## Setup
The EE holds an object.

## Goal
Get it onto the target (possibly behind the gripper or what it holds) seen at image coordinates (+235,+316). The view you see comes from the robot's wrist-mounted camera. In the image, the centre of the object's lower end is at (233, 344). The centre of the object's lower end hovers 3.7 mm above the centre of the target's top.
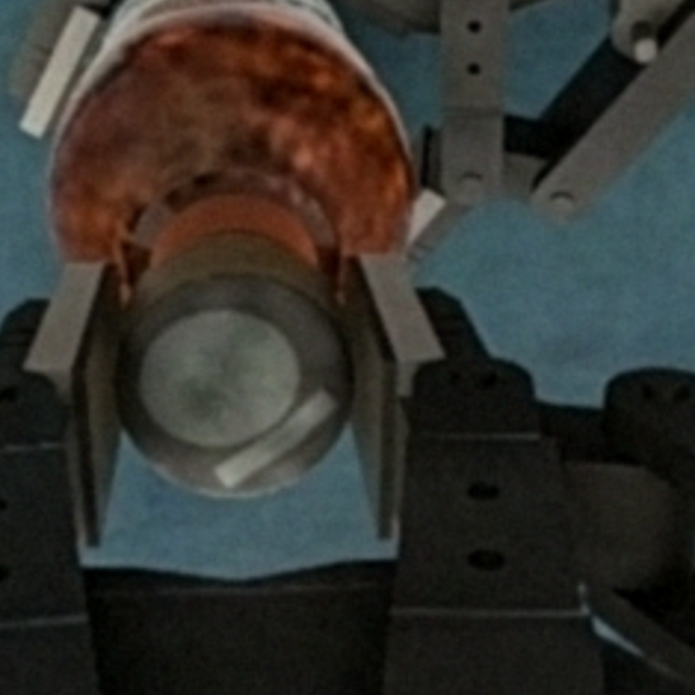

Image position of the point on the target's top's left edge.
(143, 321)

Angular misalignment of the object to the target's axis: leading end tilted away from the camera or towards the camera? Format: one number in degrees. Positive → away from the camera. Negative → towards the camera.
5

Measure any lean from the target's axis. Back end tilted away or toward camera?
toward

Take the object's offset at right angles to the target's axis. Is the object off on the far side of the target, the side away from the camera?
Yes

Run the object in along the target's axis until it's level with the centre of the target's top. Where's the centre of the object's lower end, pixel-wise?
(232, 333)

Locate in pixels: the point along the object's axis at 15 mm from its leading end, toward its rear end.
(234, 383)

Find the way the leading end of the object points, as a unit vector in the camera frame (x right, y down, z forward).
[0.00, -0.14, 0.99]

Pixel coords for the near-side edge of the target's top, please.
(231, 229)

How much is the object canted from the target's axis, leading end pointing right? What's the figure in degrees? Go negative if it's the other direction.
0

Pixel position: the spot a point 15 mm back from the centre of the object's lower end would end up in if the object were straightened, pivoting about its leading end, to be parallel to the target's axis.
(235, 393)

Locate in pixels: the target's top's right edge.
(328, 311)

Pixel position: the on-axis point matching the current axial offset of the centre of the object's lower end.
(236, 327)
